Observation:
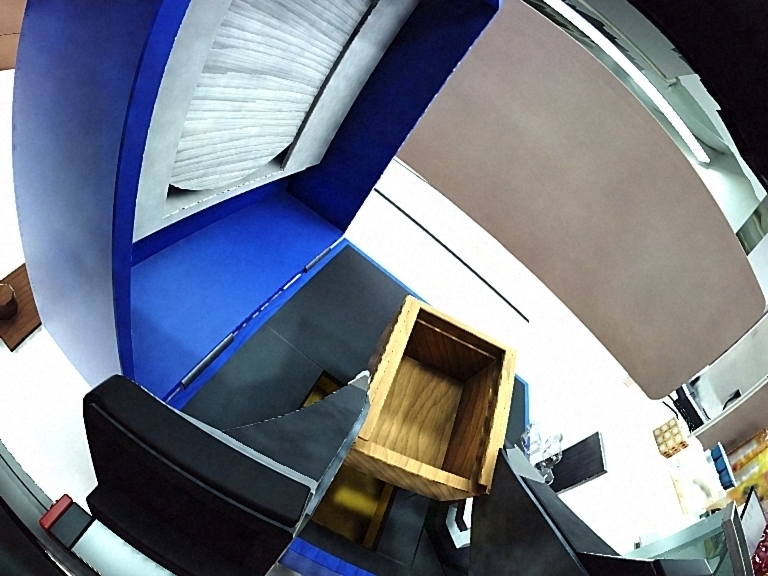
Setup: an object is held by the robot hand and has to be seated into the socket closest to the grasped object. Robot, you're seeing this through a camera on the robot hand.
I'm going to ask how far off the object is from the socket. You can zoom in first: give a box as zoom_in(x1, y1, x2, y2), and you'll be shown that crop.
zoom_in(210, 256, 530, 576)
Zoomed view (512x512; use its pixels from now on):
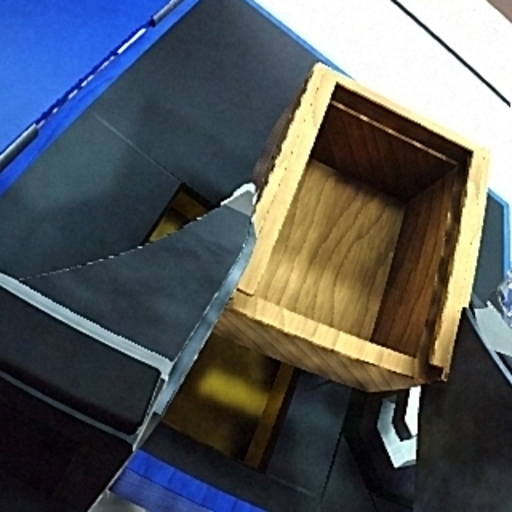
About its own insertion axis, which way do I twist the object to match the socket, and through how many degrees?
Clockwise, through 6 degrees.
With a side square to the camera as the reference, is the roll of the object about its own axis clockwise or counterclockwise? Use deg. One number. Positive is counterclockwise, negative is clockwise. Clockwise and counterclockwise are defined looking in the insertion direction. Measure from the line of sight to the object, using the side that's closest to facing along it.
34
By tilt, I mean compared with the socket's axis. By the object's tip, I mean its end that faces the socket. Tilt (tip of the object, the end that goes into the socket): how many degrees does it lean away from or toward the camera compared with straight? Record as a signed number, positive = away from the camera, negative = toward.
19°
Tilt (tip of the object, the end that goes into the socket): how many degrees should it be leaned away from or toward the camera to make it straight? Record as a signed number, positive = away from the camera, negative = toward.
-19°
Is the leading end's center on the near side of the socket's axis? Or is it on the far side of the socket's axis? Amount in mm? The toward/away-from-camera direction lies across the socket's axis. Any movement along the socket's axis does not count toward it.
23 mm to the far side
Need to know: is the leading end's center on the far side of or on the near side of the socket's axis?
Far side
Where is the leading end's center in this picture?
(317, 259)
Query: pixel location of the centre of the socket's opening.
(218, 321)
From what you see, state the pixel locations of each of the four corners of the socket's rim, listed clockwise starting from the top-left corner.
(182, 183), (328, 285), (264, 473), (66, 360)
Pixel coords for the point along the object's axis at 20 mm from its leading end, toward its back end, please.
(352, 235)
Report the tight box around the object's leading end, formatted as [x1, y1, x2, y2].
[185, 132, 419, 392]
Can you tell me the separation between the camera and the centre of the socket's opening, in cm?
13.3 cm
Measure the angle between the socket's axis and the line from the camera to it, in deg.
33
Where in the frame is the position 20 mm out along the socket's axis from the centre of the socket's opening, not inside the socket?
(262, 294)
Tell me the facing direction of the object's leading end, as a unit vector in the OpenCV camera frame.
[-0.31, 0.57, 0.76]
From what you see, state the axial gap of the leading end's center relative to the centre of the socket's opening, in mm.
16
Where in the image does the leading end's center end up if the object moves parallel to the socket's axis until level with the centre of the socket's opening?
(280, 282)
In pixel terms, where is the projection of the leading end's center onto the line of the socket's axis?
(253, 300)
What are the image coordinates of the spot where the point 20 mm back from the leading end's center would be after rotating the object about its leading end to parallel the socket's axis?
(370, 222)
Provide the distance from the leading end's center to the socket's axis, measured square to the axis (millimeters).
23
